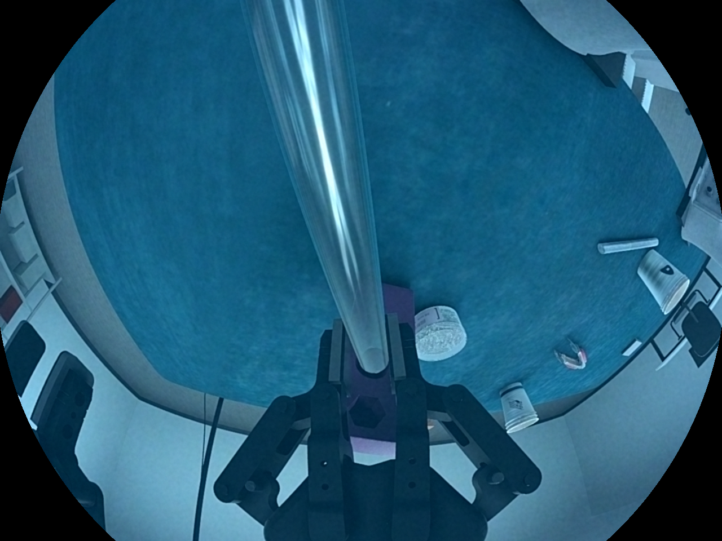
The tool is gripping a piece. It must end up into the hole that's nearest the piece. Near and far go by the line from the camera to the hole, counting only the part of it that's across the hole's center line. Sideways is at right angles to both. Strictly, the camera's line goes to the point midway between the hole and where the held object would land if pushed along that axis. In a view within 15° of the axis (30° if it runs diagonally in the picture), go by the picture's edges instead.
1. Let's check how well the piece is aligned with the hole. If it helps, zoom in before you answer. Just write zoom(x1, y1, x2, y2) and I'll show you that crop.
zoom(310, 250, 460, 400)
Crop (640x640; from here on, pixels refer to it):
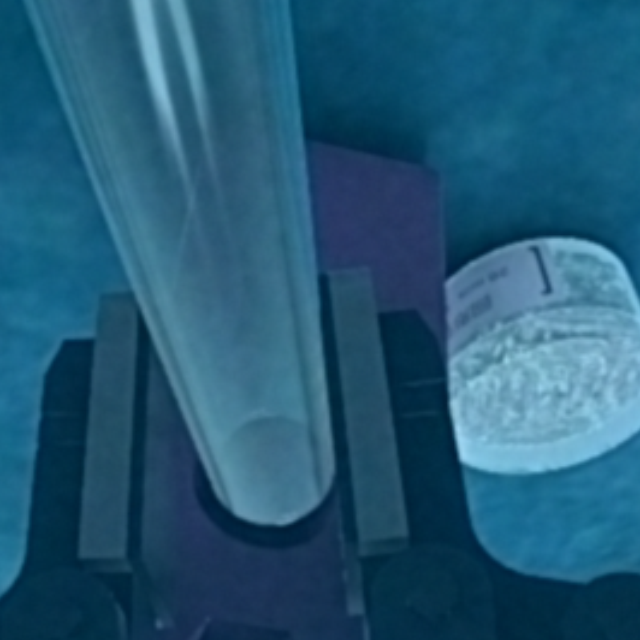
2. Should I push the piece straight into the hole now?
Not yet. Tilt the piece's rear end 12° right and 19° to the far side, pivoting on its leading end. Then slide it straight in.
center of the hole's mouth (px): (266, 482)
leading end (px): (272, 466)
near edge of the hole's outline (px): (240, 541)
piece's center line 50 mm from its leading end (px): (239, 331)
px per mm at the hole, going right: 6.0
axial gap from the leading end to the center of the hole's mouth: 5.6 mm
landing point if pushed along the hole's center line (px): (264, 484)
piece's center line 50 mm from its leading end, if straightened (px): (360, 262)
